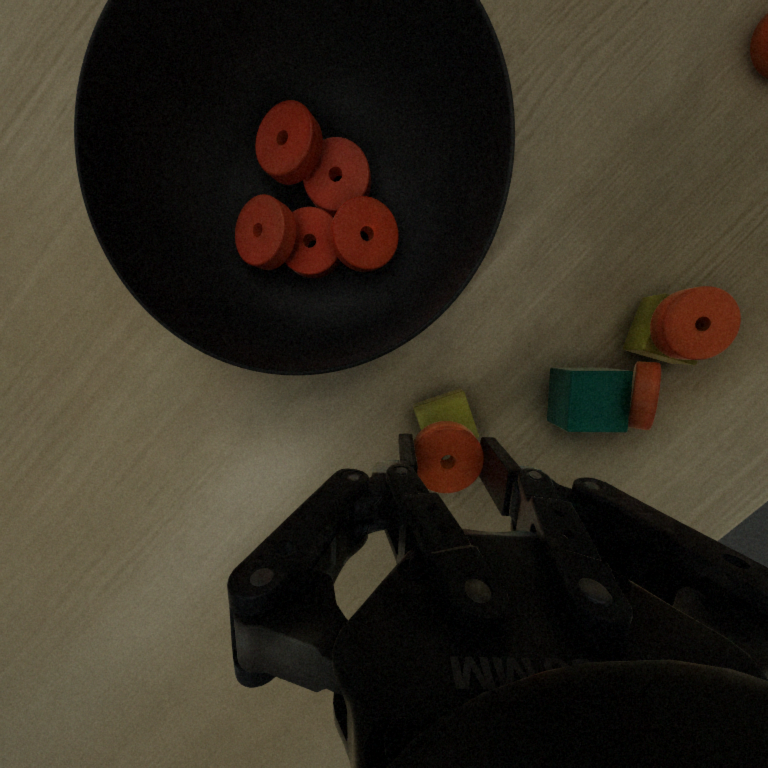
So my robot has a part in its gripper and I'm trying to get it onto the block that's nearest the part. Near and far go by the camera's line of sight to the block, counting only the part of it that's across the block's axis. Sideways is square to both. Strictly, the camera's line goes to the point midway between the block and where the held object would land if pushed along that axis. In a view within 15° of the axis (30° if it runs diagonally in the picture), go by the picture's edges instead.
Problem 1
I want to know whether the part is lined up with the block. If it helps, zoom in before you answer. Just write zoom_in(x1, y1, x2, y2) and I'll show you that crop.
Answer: zoom_in(330, 360, 520, 550)
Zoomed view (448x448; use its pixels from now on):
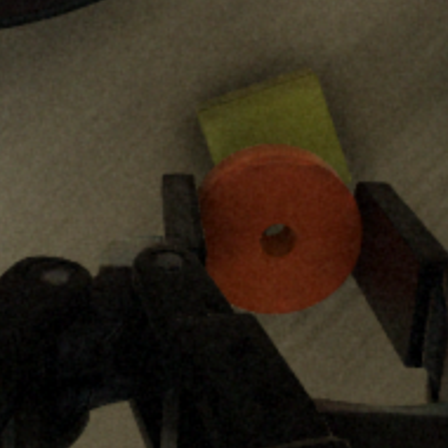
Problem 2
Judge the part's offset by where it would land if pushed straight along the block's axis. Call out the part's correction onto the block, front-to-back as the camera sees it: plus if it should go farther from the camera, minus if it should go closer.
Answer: -8.6 mm
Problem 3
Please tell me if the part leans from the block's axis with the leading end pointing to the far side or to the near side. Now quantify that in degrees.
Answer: 6.8° to the near side
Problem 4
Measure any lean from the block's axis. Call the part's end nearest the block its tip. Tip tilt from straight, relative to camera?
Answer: 6.8° toward the camera.
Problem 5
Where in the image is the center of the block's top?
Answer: [274, 148]
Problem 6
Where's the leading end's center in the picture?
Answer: [269, 218]
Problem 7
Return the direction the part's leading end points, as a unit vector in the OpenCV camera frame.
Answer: [0.00, -0.23, 0.97]
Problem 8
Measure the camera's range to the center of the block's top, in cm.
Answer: 19.1 cm
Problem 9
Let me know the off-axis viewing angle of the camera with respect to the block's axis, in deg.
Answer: 16.3
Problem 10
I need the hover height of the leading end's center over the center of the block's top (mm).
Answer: 19.5
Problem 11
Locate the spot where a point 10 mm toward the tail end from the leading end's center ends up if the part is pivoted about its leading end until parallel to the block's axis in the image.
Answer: [275, 234]
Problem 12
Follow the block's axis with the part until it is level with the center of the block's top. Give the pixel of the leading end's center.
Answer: [258, 192]
